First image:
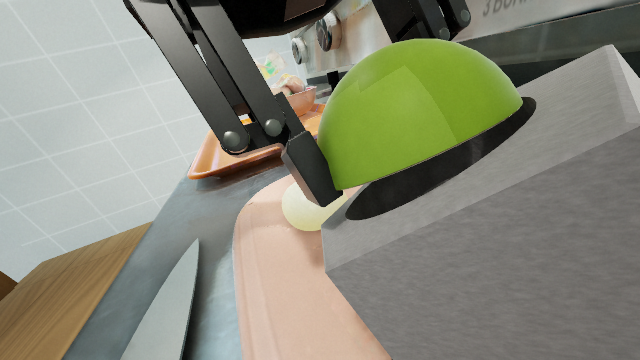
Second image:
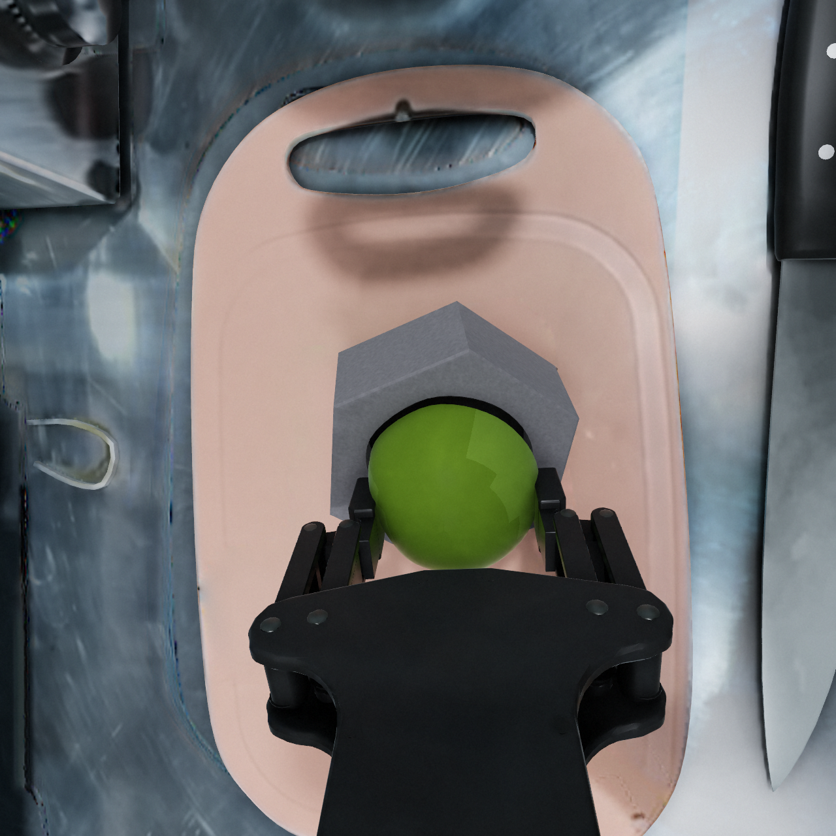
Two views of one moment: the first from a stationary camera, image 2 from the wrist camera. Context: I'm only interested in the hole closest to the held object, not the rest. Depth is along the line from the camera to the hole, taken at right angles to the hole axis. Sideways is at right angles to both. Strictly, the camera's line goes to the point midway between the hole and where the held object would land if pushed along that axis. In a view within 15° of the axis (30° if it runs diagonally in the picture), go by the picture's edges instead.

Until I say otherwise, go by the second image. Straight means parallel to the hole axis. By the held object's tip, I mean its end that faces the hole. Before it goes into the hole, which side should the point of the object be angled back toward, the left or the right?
It should be angled back toward the left.

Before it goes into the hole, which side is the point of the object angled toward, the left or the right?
It's angled toward the right.

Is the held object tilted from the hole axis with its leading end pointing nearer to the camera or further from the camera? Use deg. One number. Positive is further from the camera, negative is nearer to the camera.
+8

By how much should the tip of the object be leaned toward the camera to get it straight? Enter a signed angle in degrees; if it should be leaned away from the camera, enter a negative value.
8°
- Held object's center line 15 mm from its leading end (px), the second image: [450, 510]
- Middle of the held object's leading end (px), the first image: [403, 150]
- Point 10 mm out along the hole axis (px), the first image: [397, 138]
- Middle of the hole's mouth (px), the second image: [449, 469]
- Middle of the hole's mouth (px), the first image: [417, 164]
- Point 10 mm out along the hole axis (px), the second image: [453, 489]
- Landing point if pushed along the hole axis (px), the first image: [415, 165]
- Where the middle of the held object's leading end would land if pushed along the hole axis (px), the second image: [451, 470]
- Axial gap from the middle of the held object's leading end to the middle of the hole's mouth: 5.9 mm

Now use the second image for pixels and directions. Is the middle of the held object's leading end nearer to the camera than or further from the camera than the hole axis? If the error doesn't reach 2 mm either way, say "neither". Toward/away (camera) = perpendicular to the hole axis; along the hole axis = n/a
neither
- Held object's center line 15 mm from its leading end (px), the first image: [382, 106]
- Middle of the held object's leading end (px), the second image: [453, 482]

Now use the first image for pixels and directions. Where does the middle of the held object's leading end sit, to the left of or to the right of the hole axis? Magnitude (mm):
0.7 mm left
